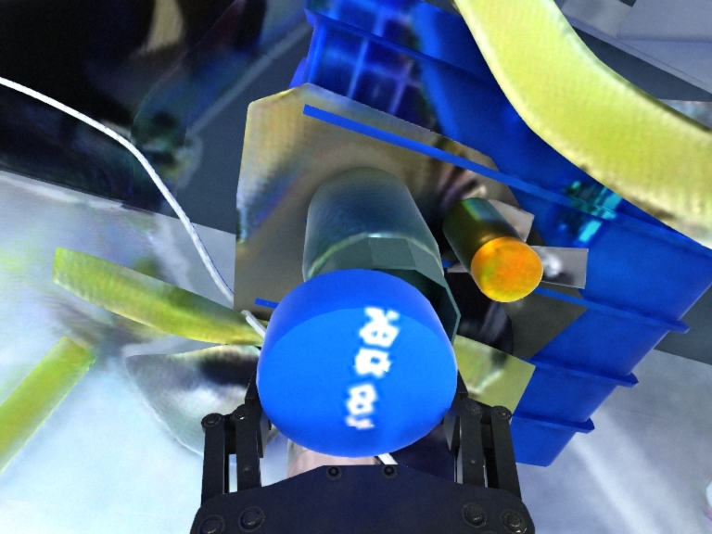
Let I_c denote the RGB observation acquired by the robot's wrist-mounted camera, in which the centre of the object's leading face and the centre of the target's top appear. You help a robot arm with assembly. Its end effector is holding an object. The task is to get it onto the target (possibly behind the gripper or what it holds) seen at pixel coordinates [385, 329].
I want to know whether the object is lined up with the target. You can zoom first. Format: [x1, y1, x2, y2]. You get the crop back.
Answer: [100, 104, 530, 534]
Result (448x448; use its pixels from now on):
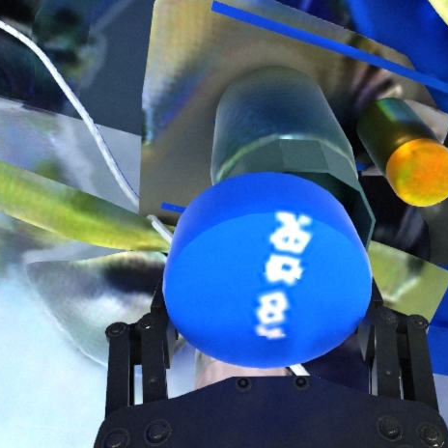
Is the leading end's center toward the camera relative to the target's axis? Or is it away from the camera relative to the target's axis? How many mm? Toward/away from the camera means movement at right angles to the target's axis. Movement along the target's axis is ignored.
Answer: toward, 2.0 mm
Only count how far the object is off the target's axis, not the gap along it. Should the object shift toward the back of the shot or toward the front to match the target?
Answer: Toward the back
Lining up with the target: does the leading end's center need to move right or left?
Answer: right
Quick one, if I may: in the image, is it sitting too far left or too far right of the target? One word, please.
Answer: left
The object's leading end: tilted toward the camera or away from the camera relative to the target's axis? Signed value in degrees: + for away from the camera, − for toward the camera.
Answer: 5
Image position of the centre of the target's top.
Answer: x=297, y=234
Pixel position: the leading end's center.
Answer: x=264, y=252
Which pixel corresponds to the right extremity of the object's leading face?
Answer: x=355, y=239
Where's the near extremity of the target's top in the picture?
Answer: x=289, y=167
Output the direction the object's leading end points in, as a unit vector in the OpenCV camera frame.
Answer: [-0.04, -0.44, 0.90]
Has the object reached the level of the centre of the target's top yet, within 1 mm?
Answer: no
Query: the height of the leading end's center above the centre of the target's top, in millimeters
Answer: 10.1 mm
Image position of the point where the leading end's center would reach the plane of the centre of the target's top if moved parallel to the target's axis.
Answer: x=263, y=236
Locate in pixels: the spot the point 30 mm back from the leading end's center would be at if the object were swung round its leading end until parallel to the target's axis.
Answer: x=270, y=311
